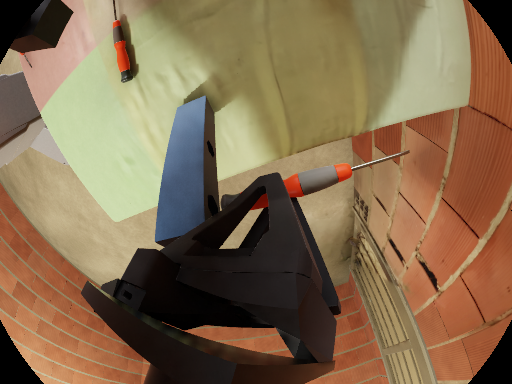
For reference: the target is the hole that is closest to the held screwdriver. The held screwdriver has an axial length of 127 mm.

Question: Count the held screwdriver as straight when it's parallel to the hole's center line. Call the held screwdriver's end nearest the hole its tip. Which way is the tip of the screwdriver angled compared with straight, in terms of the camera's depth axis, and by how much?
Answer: Away from the camera, 12°

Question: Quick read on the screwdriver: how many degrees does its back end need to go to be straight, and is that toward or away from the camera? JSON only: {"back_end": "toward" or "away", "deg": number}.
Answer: {"back_end": "away", "deg": 12}

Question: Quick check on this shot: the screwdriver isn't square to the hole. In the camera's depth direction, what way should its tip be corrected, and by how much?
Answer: Toward the camera, 12°

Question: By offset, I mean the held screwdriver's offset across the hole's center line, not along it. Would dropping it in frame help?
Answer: No
